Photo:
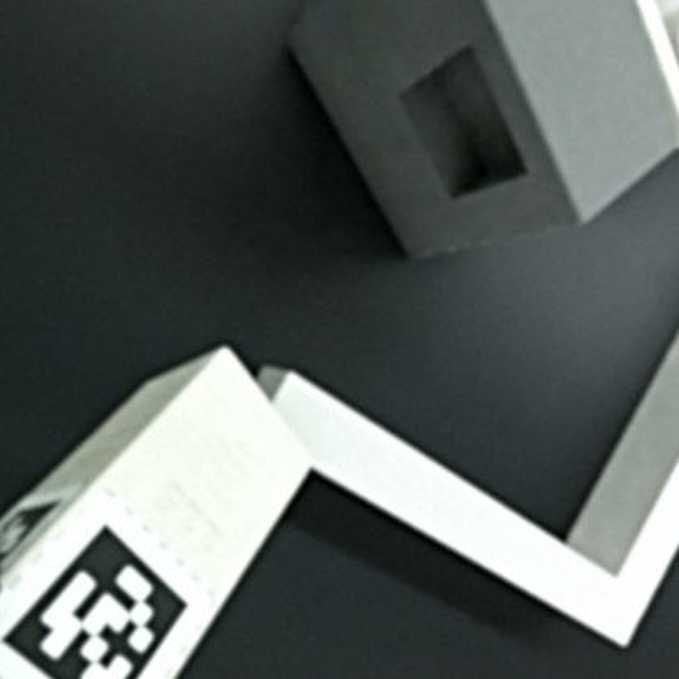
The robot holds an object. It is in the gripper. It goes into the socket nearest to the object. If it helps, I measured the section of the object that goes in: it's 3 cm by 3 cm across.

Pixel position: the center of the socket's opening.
(458, 131)

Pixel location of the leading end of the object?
(228, 419)

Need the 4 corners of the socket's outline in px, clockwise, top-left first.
(396, 94), (468, 39), (529, 174), (451, 200)

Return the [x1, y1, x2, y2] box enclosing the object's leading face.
[148, 345, 315, 476]

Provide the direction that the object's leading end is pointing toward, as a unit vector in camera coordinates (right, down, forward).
[0.44, -0.63, 0.64]

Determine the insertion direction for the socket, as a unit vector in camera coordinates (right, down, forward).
[0.76, -0.62, 0.19]

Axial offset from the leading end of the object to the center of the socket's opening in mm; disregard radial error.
88.4 mm

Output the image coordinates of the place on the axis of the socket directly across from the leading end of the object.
(168, 344)

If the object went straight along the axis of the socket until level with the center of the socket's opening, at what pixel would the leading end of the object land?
(511, 197)

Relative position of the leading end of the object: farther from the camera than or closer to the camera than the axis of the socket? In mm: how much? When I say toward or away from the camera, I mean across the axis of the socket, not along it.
closer, 3.3 mm

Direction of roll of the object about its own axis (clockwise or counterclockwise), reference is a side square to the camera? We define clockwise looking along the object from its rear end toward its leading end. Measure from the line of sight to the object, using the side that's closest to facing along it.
clockwise

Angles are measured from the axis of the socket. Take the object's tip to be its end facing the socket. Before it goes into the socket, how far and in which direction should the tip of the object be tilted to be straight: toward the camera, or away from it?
31° toward the camera

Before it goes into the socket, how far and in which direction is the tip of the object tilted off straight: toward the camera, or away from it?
31° away from the camera

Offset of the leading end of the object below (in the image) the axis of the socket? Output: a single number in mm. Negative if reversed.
20.6

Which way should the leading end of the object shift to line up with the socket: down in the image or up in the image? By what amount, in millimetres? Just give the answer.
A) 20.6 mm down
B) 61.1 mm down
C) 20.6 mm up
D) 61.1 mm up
C

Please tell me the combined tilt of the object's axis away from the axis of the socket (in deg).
32°
